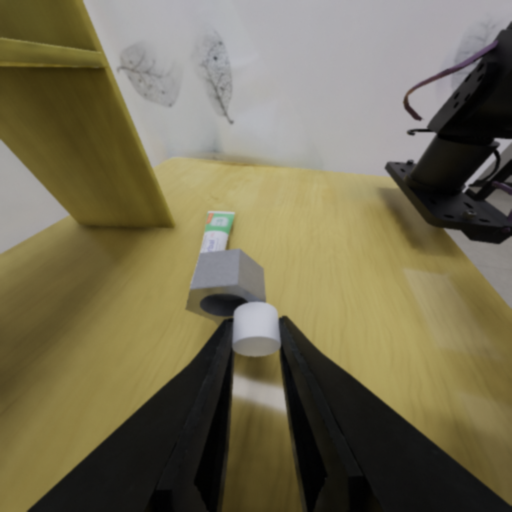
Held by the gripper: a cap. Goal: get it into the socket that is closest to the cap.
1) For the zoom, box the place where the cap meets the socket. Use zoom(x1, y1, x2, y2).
zoom(140, 230, 300, 390)
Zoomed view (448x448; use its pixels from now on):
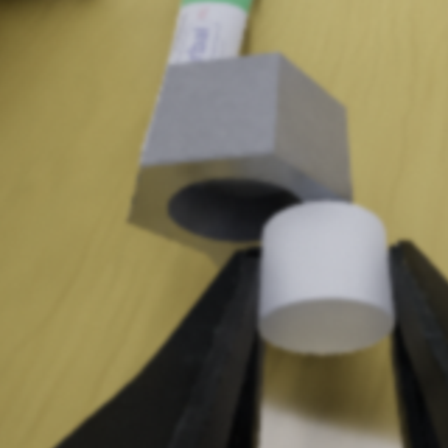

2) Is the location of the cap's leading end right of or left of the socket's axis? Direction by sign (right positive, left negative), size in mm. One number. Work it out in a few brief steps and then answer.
Leading end at [324, 236], socket at [237, 213]
Gap along the axis ≈ 1.4 mm
Pushed straight in, it lands at [323, 229]
Its miss has a component of 86.4 px right
Scale that way ≈ 4.96 px/mm
Offset = 86.4 / 4.96 = 17.4 mm
So: +17.4

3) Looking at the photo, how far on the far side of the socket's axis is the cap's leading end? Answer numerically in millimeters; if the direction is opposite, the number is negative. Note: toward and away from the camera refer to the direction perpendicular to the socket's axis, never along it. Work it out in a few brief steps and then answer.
Leading end at [324, 236], socket at [237, 213]
Gap along the axis ≈ 1.4 mm
Pushed straight in, it lands at [323, 229]
Its miss has a component of 15.1 px farther from the camera
Scale that way ≈ 2.24 px/mm
Offset = 15.1 / 2.24 = 6.7 mm
So: +6.7

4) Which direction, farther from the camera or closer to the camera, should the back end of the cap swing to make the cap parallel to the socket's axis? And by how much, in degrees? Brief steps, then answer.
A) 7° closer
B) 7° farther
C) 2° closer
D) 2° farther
Leading end at [324, 236]
10 mm back along its center line: [325, 283]
If it were straight, that would be at [325, 286]
The difference has a component of 2.2 px closer to the camera
At about 1.91 px/mm, that's 2.2 / 1.91 = 1.2 mm
Its back end leans asin(1.2 / 10) = 7° that way, so its leading end points farther from the camera
So: B
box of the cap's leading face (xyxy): [262, 199, 385, 266]
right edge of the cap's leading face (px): [384, 237]
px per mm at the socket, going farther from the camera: 2.4
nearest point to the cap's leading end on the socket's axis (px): [237, 220]
